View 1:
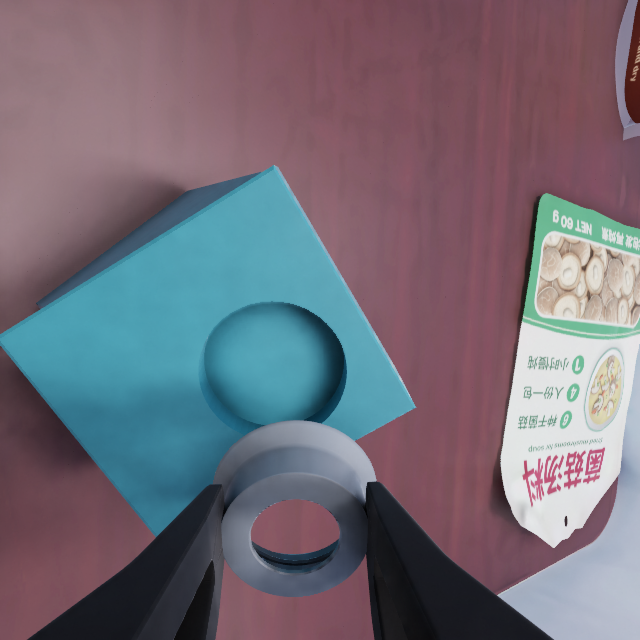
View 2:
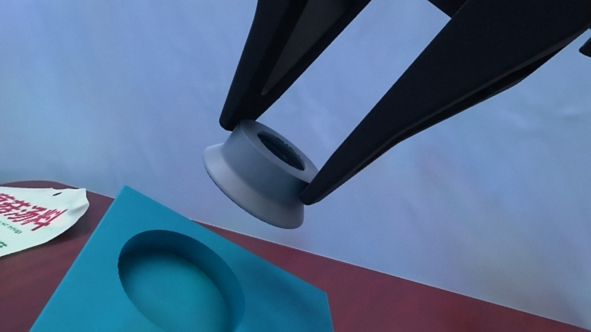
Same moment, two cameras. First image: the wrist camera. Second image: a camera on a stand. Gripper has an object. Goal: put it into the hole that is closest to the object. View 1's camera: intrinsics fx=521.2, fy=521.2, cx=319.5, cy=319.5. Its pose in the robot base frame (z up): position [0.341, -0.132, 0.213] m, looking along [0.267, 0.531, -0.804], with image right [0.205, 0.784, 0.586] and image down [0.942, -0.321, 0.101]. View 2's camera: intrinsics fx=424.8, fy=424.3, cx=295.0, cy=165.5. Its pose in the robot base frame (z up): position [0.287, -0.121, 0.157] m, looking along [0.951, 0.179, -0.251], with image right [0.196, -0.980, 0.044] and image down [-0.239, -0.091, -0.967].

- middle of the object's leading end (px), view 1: (295, 492)
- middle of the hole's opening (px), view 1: (273, 373)
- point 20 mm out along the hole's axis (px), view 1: (269, 404)
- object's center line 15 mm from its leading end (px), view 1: (295, 537)
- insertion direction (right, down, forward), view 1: [-0.04, -0.26, 0.96]
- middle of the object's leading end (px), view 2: (254, 186)
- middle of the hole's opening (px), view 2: (186, 280)
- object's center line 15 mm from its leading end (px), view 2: (282, 150)
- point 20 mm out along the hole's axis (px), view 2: (223, 232)
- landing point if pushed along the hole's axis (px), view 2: (207, 247)
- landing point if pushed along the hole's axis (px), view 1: (295, 435)
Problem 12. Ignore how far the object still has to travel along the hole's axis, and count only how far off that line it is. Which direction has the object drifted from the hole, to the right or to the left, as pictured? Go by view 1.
It has drifted to the right.
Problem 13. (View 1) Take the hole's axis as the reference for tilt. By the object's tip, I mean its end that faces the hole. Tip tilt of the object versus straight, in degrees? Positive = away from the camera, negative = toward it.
-2°
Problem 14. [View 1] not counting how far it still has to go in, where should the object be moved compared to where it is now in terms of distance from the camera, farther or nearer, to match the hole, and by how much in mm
nearer, 18.4 mm
